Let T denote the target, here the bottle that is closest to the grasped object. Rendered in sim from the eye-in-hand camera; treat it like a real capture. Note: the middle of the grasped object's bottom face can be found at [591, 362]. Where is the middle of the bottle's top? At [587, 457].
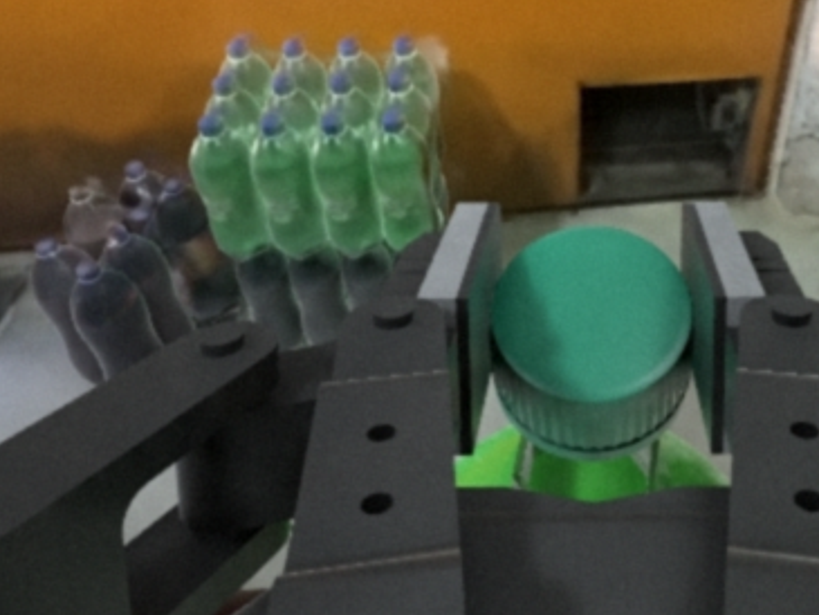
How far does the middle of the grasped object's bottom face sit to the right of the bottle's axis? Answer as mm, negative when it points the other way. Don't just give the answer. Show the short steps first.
Lower end at [591, 362], bottle at [587, 457]
Gap along the axis ≈ 23.9 mm
Pushed straight on, it lands at [589, 440]
Its miss has a component of 2.0 px right
Scale that way ≈ 5.76 px/mm
Offset = 2.0 / 5.76 = 0.3 mm
Answer: 0.3
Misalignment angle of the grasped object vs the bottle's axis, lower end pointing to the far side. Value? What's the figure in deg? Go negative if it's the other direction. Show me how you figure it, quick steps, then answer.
Lower end at [591, 362]
10 mm back along its center line: [591, 327]
If it were straight, that would be at [592, 325]
The difference has a component of 2.5 px to the near side
At about 5.69 px/mm, that's 2.5 / 5.69 = 0.4 mm
Its back end leans asin(0.4 / 10) = 2° that way, so its lower end points to the far side
Answer: 2
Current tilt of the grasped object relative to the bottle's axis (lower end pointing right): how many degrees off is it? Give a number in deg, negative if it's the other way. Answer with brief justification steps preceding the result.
Lower end at [591, 362]
10 mm back along its center line: [591, 327]
If it were straight, that would be at [592, 325]
The difference has a component of 1.1 px left
At about 6.57 px/mm, that's 1.1 / 6.57 = 0.2 mm
Its back end leans asin(0.2 / 10) = 1° that way, so its lower end points right
Answer: 1
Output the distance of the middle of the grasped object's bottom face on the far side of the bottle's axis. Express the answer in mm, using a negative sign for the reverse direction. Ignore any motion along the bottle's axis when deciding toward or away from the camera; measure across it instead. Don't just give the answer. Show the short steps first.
Lower end at [591, 362], bottle at [587, 457]
Gap along the axis ≈ 23.9 mm
Pushed straight on, it lands at [589, 440]
Its miss has a component of 16.6 px to the far side
Scale that way ≈ 5.6 px/mm
Offset = 16.6 / 5.6 = 3.0 mm
Answer: 3.0
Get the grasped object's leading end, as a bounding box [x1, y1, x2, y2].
[492, 279, 690, 461]
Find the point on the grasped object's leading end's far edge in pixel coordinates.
[593, 278]
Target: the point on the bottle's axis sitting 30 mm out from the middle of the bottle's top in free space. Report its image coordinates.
[589, 357]
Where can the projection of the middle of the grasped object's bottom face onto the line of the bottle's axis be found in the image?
[589, 379]
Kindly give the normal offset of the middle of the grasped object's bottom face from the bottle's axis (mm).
3.0 mm
